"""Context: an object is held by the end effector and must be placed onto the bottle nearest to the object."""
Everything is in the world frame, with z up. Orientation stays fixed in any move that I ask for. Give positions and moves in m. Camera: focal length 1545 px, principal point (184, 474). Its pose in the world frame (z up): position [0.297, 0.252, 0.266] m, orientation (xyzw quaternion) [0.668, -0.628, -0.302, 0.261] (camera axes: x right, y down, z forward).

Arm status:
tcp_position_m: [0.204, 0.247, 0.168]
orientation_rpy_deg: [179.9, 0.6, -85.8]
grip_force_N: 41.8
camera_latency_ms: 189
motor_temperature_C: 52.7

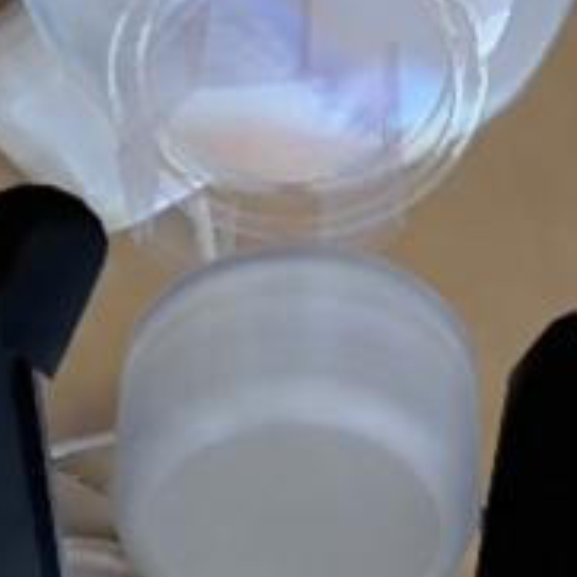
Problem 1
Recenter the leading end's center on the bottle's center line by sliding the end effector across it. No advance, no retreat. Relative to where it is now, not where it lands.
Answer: [0.014, 0.004, 0.000]
